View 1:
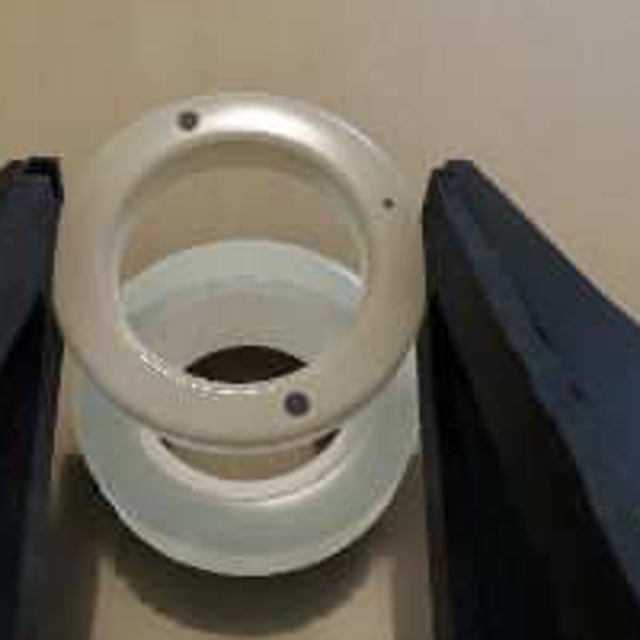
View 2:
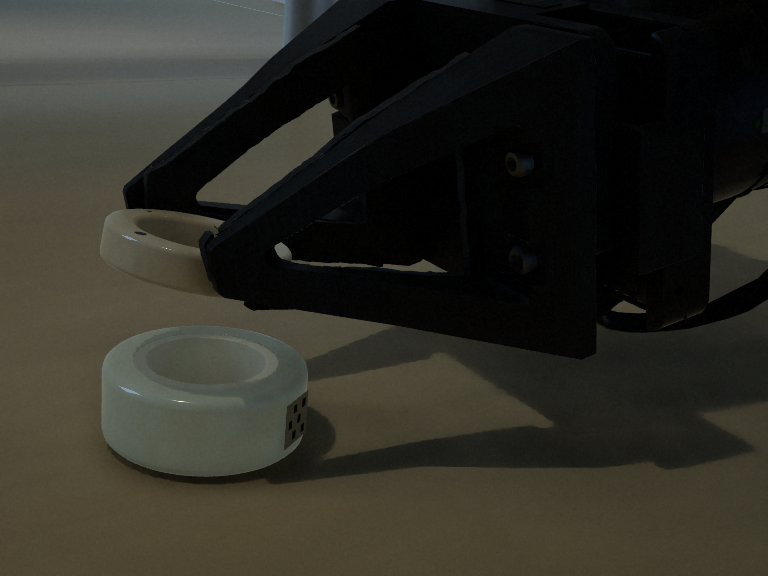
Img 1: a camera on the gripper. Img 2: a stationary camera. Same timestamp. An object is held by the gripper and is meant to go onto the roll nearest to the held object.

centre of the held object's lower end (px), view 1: [240, 280]
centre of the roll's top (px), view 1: [246, 383]
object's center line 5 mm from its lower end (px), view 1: [239, 265]
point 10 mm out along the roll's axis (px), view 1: [244, 352]
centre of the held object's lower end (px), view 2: [193, 271]
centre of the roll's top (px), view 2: [206, 359]
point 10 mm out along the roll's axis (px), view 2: [208, 316]
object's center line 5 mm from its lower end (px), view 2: [198, 248]
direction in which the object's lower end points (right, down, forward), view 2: [-0.23, 0.95, 0.22]
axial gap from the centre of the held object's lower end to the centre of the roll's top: 20.7 mm
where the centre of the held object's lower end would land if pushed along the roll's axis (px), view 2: [190, 362]
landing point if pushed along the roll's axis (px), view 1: [244, 355]
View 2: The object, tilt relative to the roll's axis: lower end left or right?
left
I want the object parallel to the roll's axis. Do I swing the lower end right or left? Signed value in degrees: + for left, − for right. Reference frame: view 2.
-8.9
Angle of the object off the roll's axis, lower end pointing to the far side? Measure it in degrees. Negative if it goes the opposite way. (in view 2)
-4.4
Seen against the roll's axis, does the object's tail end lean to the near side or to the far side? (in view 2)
far side
